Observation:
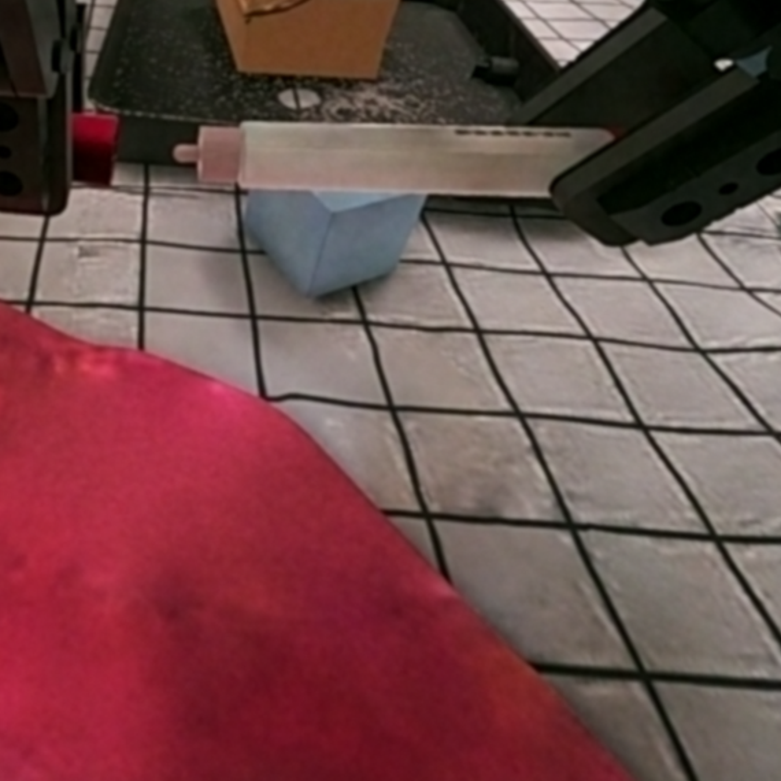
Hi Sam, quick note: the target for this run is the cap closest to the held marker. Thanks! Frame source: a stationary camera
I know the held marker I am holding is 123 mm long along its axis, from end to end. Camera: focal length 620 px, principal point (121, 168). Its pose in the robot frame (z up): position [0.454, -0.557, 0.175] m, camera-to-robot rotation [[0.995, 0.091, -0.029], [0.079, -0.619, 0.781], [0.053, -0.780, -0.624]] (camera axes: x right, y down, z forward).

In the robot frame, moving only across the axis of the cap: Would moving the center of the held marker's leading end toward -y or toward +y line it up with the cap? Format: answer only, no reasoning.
-y

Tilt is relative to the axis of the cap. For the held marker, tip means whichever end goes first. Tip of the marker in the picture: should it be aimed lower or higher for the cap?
higher

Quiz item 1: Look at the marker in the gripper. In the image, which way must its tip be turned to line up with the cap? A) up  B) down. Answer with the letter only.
A

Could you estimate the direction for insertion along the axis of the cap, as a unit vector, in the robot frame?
[-1.00, 0.00, 0.00]

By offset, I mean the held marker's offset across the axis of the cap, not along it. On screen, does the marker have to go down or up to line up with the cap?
Down

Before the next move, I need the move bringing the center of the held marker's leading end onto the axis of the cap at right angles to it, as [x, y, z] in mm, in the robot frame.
[0.0, -1.8, 0.1]
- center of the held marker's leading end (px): (173, 153)
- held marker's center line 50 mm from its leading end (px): (396, 158)
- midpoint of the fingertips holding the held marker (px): (584, 166)
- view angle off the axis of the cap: 88 degrees
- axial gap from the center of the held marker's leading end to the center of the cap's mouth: 13.4 mm
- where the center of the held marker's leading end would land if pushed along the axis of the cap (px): (115, 147)
